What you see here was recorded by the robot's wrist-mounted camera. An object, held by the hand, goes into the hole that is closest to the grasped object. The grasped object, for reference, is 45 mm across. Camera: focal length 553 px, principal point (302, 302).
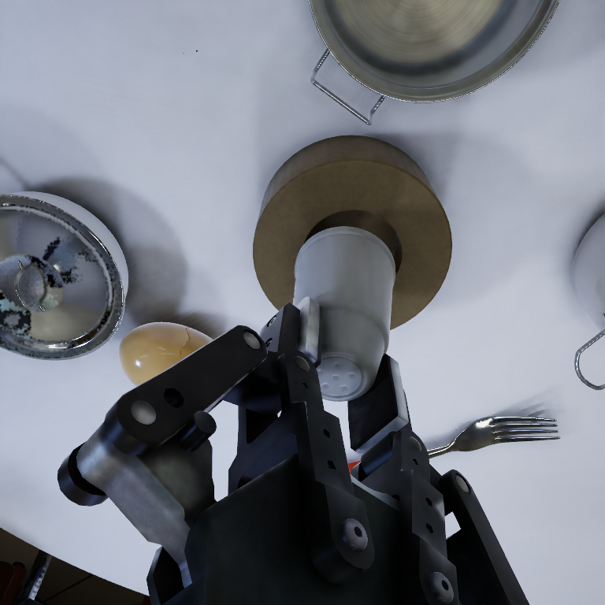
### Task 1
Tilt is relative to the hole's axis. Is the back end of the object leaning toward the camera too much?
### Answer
No

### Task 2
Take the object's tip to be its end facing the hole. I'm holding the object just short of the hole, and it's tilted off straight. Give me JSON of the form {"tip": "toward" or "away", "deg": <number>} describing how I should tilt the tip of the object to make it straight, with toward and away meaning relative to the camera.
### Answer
{"tip": "away", "deg": 4}

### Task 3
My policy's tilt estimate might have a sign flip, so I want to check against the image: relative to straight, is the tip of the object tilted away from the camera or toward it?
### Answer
The tip is tilted toward the camera.

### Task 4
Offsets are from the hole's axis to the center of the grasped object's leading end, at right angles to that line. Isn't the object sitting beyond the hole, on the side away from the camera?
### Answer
No

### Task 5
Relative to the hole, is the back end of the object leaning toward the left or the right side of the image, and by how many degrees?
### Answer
Toward the left side, 6 degrees

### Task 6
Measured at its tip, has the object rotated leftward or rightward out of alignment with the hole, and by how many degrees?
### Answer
Rightward, 6°

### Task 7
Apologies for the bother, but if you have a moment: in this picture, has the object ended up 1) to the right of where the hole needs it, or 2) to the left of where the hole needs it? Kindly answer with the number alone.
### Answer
2

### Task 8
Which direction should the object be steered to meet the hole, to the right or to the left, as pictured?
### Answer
It should be steered to the right.

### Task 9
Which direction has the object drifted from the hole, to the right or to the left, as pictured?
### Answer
It has drifted to the left.
